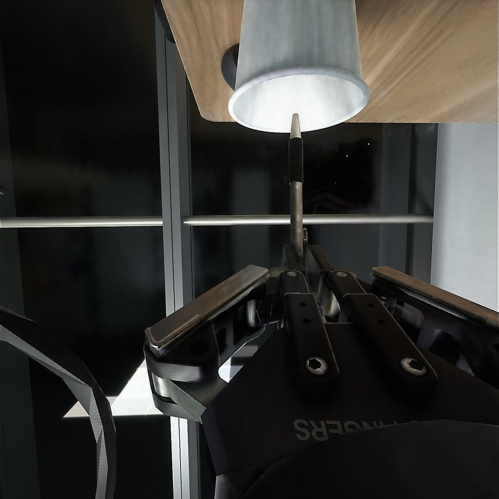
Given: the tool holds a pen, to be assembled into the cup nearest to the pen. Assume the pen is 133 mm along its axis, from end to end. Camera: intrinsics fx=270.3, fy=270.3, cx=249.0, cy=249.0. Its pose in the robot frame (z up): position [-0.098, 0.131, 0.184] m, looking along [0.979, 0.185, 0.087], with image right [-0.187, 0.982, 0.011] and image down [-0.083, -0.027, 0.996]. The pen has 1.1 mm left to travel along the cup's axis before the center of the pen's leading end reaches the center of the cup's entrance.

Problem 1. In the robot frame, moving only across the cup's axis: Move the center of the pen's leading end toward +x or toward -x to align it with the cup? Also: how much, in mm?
5.2 mm -x

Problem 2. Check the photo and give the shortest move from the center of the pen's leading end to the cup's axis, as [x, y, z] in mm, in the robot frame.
[-5.2, -1.7, 0.0]

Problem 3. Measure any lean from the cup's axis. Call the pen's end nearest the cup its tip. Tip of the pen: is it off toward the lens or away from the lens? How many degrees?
Away from the lens, 12°

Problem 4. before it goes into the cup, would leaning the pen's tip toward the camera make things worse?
no

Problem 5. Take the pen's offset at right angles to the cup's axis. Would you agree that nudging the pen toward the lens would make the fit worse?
No

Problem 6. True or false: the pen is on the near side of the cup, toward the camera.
False

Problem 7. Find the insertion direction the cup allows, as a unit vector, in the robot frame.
[0.00, 0.00, -1.00]

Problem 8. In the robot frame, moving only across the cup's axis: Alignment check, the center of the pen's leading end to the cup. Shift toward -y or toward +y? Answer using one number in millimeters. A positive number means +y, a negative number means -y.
-1.7
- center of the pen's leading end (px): (295, 115)
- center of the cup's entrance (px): (295, 110)
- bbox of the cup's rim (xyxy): [234, 75, 363, 131]
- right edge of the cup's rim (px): (362, 104)
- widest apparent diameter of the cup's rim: 130 px
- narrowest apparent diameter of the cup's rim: 55 px
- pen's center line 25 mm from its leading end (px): (295, 149)
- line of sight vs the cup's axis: 68 degrees
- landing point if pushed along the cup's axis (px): (295, 113)
